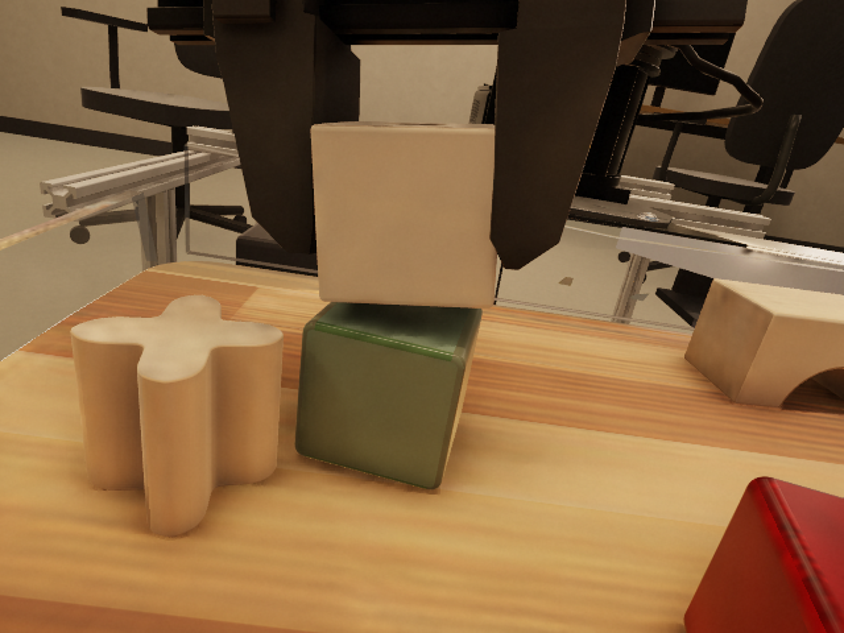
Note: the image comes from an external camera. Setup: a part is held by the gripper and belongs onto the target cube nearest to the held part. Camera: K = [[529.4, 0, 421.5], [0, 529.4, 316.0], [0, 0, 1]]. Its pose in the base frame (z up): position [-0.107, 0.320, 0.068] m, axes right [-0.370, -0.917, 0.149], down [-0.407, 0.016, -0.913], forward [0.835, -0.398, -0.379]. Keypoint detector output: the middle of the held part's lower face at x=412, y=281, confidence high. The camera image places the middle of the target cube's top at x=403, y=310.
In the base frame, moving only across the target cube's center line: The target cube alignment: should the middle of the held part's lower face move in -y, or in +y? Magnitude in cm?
+y, 0.22 cm
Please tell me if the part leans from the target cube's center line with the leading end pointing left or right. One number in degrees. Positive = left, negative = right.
-8
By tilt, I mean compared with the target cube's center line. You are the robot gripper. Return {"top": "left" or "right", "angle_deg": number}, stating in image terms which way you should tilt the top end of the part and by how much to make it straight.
{"top": "right", "angle_deg": 8}
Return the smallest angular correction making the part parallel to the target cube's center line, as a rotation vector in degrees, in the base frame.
[6, -4, 0]
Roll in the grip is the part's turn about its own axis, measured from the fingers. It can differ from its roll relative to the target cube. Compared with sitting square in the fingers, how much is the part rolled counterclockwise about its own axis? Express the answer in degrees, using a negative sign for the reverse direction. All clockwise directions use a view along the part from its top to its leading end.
7
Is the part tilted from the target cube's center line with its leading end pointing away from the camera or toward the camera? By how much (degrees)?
Toward, 1°
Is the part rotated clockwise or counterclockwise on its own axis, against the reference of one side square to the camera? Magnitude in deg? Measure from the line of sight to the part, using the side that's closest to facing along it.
Clockwise, 5°
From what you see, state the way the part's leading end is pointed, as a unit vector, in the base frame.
[-0.07, -0.11, -0.99]
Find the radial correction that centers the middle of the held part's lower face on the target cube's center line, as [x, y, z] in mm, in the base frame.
[-2.5, 2.2, 0.0]
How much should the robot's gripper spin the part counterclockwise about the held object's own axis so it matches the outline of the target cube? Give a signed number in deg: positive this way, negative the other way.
-8
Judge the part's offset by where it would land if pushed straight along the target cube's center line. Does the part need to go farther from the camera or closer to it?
Closer to the camera, by 3.2 mm.
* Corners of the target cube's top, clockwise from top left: x=302, y=320, x=356, y=274, x=483, y=301, x=465, y=358
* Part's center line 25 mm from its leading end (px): x=414, y=148
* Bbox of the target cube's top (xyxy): [302, 274, 483, 358]
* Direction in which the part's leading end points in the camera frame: [-0.02, 0.93, 0.36]
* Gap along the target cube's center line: 0.51 cm
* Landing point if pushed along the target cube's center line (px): x=409, y=305
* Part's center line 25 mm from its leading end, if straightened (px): x=432, y=150
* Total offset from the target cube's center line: 0.34 cm
